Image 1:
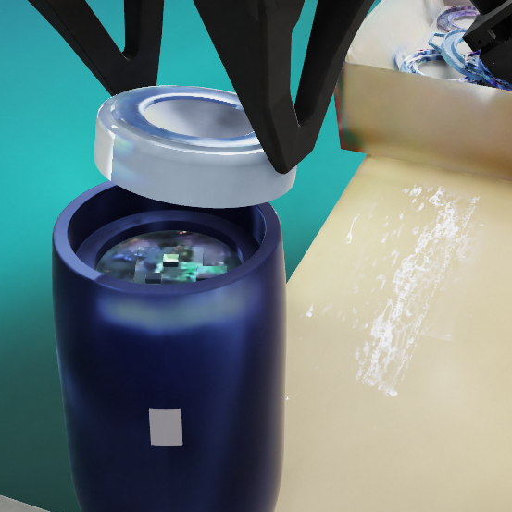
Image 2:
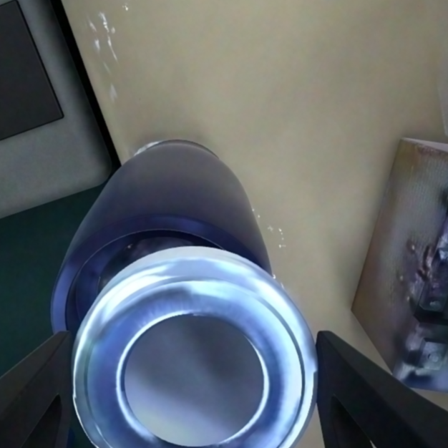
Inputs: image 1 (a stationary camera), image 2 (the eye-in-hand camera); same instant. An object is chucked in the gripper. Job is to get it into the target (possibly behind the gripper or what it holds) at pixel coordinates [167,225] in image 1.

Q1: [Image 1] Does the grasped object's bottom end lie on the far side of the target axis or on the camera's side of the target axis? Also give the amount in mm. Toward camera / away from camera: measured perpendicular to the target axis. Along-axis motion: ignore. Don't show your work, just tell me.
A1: 3.9 mm to the camera's side

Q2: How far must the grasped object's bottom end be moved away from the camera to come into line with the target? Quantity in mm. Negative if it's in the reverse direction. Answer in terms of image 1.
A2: 3.9

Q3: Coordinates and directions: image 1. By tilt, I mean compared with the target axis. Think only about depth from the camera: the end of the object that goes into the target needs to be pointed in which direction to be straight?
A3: Away from the camera

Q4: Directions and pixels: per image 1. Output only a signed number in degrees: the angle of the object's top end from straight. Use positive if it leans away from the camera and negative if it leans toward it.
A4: 7

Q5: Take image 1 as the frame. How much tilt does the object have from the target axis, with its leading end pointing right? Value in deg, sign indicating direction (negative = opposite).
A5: -7

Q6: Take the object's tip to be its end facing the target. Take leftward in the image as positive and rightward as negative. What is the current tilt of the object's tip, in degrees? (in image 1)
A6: 7°
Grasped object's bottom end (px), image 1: (195, 164)
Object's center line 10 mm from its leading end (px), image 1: (198, 132)
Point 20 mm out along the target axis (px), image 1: (164, 170)
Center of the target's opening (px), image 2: (163, 322)
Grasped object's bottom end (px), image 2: (192, 357)
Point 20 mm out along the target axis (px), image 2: (158, 359)
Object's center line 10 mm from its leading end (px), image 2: (193, 374)
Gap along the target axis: 24.1 mm
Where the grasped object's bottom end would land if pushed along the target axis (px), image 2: (192, 312)
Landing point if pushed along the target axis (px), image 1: (196, 231)
